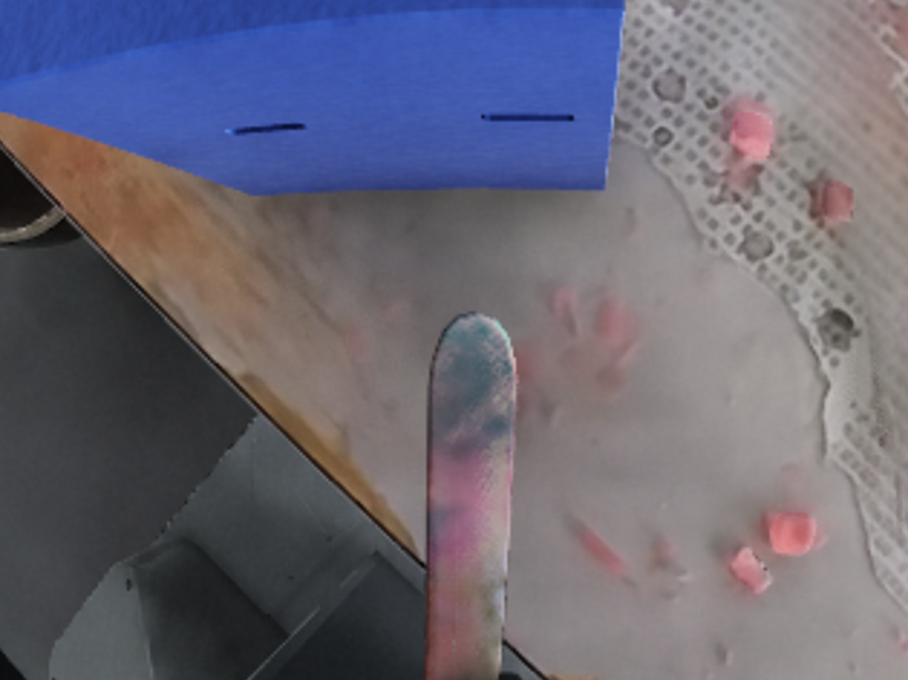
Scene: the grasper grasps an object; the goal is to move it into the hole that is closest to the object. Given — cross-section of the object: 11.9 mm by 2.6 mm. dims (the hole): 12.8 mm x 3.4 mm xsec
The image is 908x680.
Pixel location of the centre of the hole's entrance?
(528, 117)

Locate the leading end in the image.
(474, 311)

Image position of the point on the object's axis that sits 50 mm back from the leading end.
(462, 665)

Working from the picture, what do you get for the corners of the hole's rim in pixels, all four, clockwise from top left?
(480, 114), (574, 114), (574, 121), (483, 120)

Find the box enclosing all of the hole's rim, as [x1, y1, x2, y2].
[480, 114, 574, 121]

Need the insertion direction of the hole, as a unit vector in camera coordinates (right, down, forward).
[0.02, -0.98, -0.17]

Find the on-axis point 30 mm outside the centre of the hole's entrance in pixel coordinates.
(523, 331)

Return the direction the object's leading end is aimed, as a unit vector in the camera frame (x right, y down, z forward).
[0.03, -0.99, -0.14]

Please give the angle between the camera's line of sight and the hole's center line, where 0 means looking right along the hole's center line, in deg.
74°

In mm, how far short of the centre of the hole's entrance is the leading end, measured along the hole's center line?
27.5 mm

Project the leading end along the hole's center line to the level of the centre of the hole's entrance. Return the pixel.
(479, 112)

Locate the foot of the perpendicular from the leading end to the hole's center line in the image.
(524, 313)

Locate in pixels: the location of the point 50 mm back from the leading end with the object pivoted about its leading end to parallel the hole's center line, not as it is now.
(462, 660)

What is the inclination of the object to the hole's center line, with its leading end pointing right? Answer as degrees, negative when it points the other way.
0
